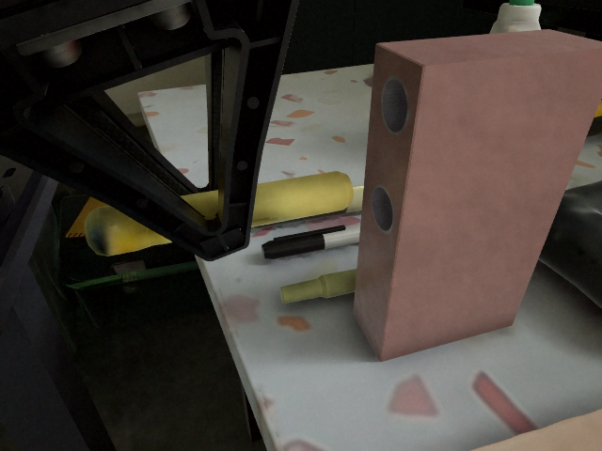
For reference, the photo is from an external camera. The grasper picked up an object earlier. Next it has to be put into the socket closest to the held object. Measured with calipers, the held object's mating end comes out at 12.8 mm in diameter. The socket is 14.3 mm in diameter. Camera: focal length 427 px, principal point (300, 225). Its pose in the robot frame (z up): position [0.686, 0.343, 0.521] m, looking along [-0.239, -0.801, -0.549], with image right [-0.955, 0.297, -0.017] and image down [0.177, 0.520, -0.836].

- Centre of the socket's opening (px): (382, 209)
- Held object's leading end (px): (347, 189)
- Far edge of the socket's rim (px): (373, 210)
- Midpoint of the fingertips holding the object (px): (222, 227)
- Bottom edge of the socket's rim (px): (385, 230)
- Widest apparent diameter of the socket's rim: 44 px
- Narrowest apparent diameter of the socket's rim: 19 px
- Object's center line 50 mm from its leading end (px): (191, 216)
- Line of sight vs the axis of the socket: 65.2°
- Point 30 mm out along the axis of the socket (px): (294, 225)
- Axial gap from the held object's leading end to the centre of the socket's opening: 10 mm
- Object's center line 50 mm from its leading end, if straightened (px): (191, 215)
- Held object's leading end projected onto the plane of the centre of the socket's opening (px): (375, 184)

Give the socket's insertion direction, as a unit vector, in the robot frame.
[-1.00, 0.00, 0.00]

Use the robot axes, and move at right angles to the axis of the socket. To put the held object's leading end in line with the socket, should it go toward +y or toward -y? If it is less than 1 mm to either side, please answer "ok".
+y

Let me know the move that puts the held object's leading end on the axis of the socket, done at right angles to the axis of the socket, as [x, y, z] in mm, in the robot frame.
[0.0, 6.4, -5.9]

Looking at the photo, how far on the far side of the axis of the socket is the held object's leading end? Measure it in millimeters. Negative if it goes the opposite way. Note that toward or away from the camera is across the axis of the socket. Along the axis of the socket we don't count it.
+2

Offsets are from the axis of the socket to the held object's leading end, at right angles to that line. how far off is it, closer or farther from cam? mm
farther, 2 mm

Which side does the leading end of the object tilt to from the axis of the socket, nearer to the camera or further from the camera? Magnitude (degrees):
Further, 1.3°
